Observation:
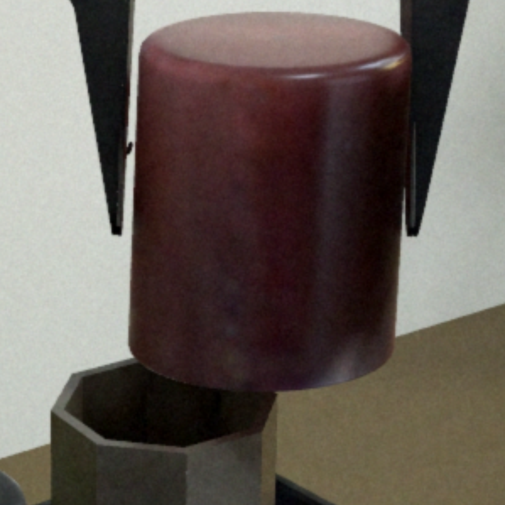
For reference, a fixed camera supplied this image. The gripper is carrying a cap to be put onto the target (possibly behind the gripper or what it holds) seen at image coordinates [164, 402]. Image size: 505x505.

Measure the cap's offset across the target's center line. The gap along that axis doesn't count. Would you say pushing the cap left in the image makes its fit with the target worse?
No
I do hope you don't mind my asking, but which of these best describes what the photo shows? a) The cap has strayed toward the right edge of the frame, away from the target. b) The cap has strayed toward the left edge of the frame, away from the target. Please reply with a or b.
a
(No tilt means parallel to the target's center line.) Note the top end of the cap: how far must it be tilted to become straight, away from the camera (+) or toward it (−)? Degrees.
-5°
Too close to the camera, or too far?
Too far.
